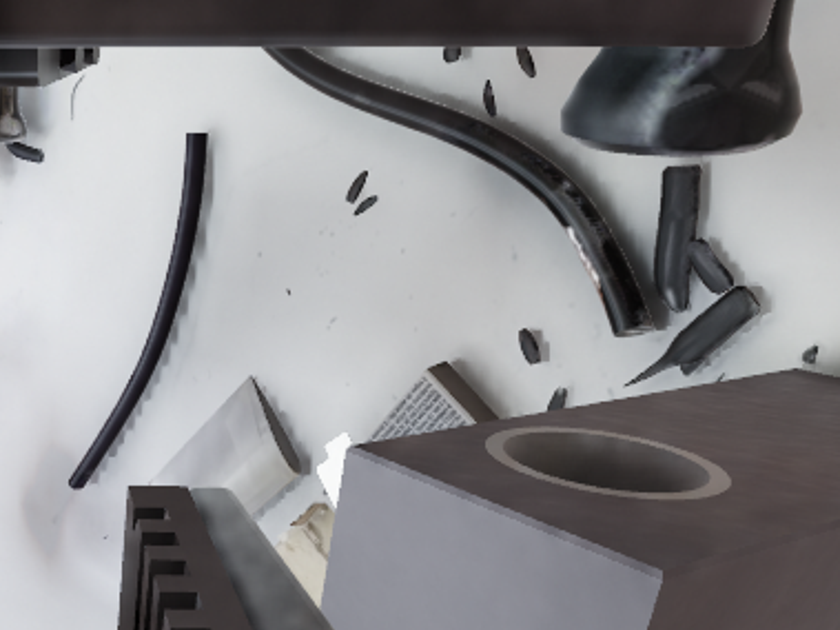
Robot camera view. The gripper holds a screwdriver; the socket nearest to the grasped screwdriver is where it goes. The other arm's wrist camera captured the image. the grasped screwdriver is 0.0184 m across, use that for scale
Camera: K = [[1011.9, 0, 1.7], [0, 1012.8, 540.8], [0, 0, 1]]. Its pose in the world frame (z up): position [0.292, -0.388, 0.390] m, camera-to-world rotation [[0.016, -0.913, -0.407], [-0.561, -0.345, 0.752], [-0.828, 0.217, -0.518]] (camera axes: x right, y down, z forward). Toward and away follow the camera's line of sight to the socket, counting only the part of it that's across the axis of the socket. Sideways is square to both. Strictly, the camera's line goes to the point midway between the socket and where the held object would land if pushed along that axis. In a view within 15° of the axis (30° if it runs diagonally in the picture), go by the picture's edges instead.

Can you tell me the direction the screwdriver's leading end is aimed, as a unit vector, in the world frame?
[-0.99, 0.04, -0.14]

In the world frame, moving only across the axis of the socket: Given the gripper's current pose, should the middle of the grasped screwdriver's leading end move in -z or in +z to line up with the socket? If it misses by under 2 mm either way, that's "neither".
-z

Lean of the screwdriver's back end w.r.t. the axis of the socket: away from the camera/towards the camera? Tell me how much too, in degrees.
8° towards

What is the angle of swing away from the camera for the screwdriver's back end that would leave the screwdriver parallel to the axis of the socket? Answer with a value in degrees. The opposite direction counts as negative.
8

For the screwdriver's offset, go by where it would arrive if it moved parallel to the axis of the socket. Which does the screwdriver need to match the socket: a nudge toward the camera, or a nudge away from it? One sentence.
It needs a nudge away from the camera.

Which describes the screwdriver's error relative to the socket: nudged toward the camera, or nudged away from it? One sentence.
It's nudged toward the camera.

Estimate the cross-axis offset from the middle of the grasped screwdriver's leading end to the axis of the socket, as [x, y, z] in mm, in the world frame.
[0.0, 0.1, -4.3]

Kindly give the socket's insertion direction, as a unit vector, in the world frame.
[-1.00, 0.00, 0.00]

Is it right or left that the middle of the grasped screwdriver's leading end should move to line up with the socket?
Right

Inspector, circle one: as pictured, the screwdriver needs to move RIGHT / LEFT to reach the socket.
Right

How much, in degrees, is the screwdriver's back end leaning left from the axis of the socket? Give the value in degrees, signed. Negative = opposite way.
1

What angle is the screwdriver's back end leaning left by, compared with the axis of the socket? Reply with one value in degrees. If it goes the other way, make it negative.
1
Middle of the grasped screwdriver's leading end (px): (667, 143)
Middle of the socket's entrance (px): (602, 459)
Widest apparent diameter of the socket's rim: 210 px
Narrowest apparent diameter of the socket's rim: 52 px
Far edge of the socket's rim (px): (608, 436)
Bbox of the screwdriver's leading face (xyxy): [556, 126, 789, 164]
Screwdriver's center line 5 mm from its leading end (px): (682, 84)
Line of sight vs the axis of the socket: 74°
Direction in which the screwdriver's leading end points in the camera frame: [0.08, 0.86, 0.50]
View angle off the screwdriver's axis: 80°
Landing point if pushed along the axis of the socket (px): (582, 467)
